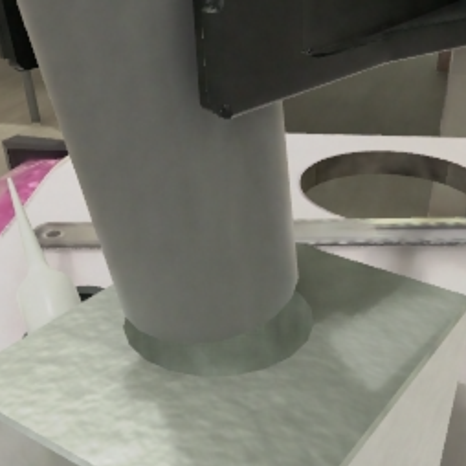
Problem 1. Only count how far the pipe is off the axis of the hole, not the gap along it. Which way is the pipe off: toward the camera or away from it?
Toward the camera, 0.8 mm.

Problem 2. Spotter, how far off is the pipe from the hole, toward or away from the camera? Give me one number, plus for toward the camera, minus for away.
+0.8 mm

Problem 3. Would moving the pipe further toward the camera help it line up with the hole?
No

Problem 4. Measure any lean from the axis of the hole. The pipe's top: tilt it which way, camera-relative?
Away from the camera.

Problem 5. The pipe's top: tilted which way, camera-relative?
Toward the camera.

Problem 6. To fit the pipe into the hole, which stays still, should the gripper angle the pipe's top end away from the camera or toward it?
Angle the top end 8.8 degrees away from the camera.

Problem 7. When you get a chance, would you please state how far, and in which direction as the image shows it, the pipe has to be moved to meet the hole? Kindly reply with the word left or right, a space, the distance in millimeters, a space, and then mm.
right 1.4 mm

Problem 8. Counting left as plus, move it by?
-1.4 mm

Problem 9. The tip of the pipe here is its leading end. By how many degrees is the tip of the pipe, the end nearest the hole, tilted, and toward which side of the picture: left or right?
7.0° to the right
